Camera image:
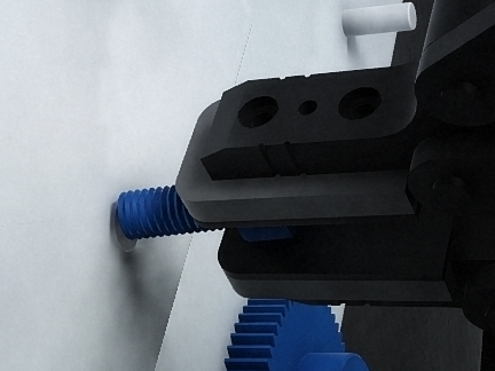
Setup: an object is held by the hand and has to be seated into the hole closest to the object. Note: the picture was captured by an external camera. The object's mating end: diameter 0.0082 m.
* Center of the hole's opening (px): (127, 224)
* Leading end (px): (127, 215)
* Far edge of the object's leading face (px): (136, 215)
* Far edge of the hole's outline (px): (139, 223)
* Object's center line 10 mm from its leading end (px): (183, 209)
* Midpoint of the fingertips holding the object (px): (259, 197)
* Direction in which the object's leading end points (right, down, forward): [-0.90, 0.14, 0.41]
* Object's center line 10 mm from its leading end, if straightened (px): (182, 212)
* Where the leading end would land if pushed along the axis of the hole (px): (118, 216)
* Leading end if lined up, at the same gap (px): (136, 223)

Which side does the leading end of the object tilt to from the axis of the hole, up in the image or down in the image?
Down

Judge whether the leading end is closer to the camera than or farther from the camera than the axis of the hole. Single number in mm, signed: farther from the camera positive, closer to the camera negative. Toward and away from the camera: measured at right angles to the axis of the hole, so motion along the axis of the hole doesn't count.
-4

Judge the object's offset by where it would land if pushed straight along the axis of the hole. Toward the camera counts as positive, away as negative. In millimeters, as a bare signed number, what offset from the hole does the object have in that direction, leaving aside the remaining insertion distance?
4
